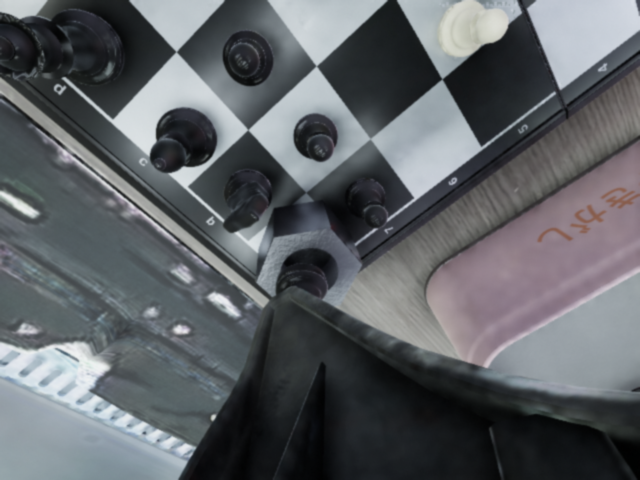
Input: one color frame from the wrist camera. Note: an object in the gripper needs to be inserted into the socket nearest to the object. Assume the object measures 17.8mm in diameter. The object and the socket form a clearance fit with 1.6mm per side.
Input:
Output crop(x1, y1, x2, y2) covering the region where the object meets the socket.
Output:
crop(230, 200, 360, 330)
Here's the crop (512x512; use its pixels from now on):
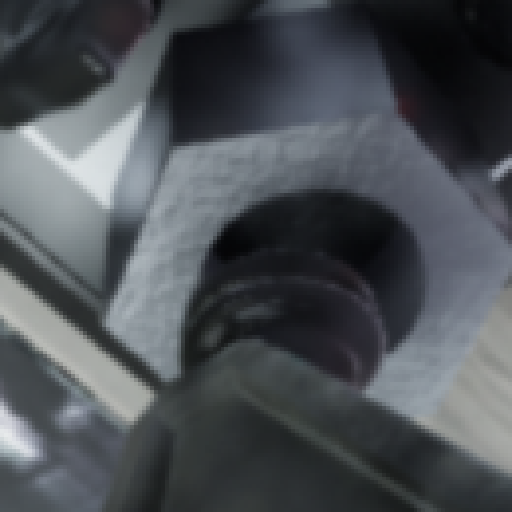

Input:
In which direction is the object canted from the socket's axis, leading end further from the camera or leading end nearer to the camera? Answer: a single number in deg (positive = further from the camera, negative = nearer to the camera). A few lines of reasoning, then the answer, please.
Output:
Leading end at x=278, y=316
10 mm back along its center line: x=287, y=403
If it were straight, that would be at x=285, y=385
The difference has a component of 20.5 px further from the camera
At about 9.67 px/mm, that's 20.5 / 9.67 = 2.1 mm
Its tail end leans asin(2.1 / 10) = 12° that way, so its leading end points nearer to the camera
Final answer: -12

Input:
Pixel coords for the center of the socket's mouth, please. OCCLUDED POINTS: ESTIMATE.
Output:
x=313, y=289

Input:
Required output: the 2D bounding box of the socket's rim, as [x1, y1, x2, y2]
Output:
[197, 189, 427, 382]

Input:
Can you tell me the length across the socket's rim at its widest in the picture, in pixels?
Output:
232

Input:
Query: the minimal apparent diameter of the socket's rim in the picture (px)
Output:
193

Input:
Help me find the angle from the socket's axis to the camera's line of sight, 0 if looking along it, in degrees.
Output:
34

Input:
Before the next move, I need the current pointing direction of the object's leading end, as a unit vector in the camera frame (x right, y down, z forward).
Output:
[-0.12, -0.64, 0.76]

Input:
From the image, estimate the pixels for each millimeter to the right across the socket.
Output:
11.0

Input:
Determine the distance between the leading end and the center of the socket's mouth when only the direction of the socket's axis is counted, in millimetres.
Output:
3.5

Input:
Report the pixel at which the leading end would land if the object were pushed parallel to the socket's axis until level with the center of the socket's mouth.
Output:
x=276, y=294

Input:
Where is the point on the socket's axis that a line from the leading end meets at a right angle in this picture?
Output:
x=316, y=311
